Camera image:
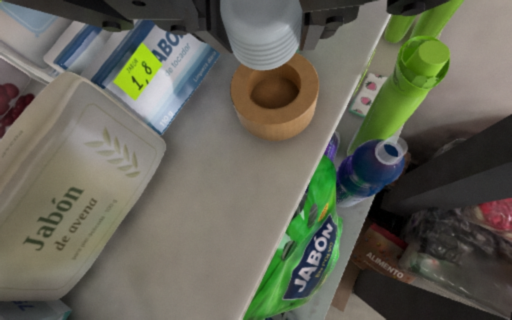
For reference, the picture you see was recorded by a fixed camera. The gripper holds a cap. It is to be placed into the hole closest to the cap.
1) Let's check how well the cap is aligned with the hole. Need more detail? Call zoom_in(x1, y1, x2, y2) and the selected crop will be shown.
zoom_in(160, 0, 350, 190)
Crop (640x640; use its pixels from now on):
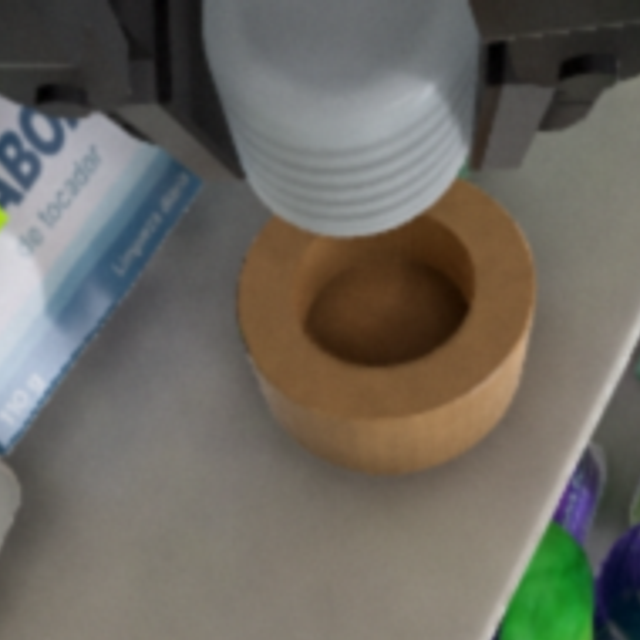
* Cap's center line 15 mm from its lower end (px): (341, 42)
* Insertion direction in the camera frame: [0.12, 0.31, 0.94]
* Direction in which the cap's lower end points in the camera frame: [0.13, 0.11, 0.99]
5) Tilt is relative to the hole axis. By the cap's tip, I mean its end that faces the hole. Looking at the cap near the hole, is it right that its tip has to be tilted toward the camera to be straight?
Yes
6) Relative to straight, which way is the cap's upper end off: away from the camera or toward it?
Its upper end is off toward the camera.
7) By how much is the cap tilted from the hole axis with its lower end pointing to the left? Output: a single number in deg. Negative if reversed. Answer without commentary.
-1
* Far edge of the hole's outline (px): (374, 209)
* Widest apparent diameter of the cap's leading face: 242 px
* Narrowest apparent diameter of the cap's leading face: 216 px
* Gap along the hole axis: 0.0367 m
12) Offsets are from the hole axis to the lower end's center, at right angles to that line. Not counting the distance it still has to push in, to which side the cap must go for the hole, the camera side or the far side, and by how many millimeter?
To the far side, 1.2 mm.
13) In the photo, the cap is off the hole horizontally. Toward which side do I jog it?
The right side
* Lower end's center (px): (354, 124)
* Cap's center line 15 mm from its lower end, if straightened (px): (342, 19)
